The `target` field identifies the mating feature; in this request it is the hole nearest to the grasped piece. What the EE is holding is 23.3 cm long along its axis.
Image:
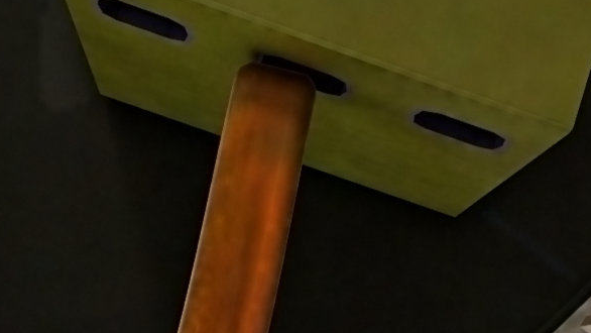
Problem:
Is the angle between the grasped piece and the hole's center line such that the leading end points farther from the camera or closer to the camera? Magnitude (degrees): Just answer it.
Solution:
3° farther
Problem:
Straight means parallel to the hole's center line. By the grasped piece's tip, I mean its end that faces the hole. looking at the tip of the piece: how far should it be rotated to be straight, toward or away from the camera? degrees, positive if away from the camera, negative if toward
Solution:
-3°
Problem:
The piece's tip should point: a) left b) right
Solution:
b
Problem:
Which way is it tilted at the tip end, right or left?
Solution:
left
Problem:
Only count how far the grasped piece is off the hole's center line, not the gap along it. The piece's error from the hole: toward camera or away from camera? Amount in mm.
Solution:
Toward camera, 1.6 mm.
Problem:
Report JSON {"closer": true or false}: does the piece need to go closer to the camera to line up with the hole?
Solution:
{"closer": false}
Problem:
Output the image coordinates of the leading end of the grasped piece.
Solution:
(278, 71)
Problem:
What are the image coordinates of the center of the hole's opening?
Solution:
(302, 75)
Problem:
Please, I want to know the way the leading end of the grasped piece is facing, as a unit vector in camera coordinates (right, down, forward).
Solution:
[0.19, -0.95, 0.26]
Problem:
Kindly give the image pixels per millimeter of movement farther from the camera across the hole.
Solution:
2.1
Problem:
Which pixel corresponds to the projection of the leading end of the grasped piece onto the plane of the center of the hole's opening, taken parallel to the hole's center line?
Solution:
(281, 64)
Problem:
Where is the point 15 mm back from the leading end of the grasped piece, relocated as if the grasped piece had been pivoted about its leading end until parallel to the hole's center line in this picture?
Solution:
(234, 193)
